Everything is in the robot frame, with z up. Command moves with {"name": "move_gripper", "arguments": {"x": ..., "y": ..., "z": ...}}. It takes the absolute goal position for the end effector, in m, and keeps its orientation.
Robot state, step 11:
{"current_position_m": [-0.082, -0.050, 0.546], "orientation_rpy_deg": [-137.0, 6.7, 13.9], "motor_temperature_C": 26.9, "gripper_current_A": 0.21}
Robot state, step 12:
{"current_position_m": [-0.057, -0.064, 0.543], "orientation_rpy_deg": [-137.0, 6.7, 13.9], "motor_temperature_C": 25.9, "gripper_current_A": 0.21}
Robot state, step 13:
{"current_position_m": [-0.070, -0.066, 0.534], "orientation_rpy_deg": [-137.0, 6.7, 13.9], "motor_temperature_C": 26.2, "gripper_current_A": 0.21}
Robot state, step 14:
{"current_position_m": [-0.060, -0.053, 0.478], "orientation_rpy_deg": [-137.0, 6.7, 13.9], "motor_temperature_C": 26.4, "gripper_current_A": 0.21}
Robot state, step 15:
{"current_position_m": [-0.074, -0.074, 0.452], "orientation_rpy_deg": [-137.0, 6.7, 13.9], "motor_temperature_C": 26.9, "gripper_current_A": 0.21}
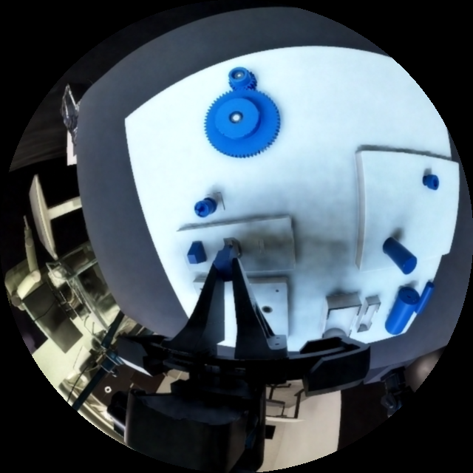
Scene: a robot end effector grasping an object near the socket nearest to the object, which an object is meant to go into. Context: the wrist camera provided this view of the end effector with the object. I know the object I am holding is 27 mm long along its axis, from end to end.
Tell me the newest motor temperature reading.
26.9 C
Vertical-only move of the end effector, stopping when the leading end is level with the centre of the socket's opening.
{"name": "move_gripper", "arguments": {"x": -0.074, "y": -0.074, "z": 0.445}}
